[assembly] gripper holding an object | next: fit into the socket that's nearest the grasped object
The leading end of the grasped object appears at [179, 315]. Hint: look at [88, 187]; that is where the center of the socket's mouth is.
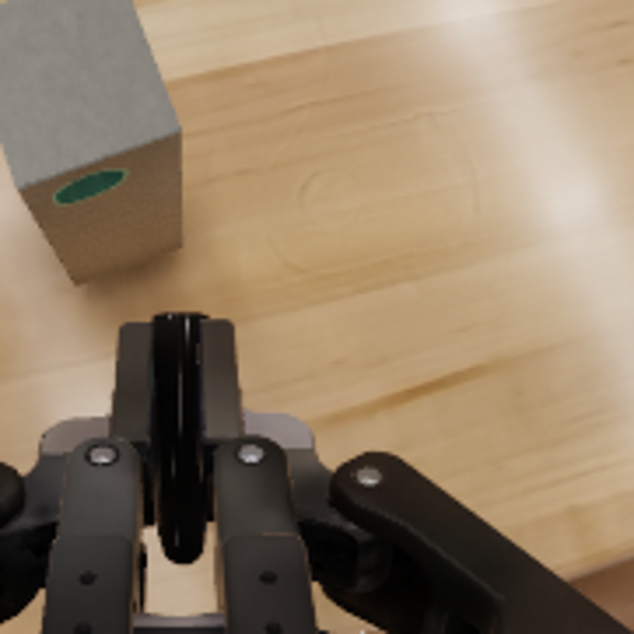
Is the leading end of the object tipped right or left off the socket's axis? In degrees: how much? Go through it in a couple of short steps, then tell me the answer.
Leading end at [179, 315]
50 mm back along its center line: [183, 562]
If it were straight, that would be at [267, 547]
The difference has a component of 84.2 px left
At about 4.99 px/mm, that's 84.2 / 4.99 = 16.9 mm
Its rear end leans asin(16.9 / 50) = 20° that way, so its leading end points right
So: 20° right
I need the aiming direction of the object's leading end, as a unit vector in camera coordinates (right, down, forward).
[-0.02, -0.99, 0.10]
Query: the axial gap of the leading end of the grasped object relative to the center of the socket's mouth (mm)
31.5
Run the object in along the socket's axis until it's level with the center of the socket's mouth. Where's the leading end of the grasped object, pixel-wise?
[127, 174]
